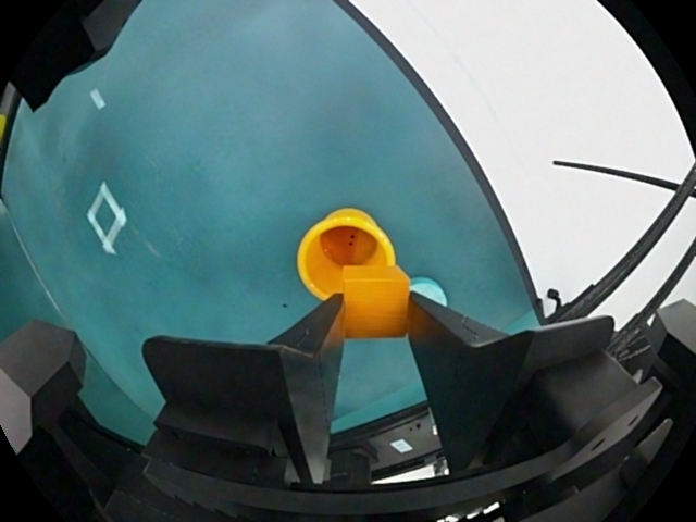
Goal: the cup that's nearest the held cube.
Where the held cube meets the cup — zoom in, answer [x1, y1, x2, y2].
[260, 170, 520, 430]
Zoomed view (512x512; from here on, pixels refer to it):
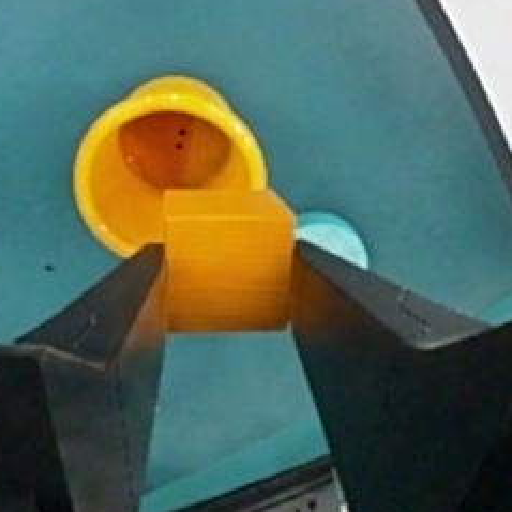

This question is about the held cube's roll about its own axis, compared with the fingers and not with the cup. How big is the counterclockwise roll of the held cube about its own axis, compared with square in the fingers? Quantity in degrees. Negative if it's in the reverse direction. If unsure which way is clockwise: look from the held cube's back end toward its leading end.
-1.4

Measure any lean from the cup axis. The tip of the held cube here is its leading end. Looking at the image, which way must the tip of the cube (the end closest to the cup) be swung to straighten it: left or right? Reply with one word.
right
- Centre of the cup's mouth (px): [168, 188]
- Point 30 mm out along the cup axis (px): [163, 234]
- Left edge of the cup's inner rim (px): [87, 186]
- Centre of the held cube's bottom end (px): [217, 239]

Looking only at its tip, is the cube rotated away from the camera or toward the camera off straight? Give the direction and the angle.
Away from the camera, 11.0°

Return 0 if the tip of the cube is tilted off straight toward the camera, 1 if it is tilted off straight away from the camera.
1
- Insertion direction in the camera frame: [0.04, -0.37, 0.93]

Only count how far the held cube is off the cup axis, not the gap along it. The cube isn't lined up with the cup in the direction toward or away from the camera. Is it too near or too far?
Too near

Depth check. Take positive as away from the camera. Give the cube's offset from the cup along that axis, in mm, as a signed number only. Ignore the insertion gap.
-2.9

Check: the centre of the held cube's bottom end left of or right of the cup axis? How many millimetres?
13.6 mm right

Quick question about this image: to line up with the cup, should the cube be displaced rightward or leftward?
It should be displaced leftward.
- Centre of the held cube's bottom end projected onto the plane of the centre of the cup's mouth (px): [213, 181]
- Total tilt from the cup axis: 11.4 degrees
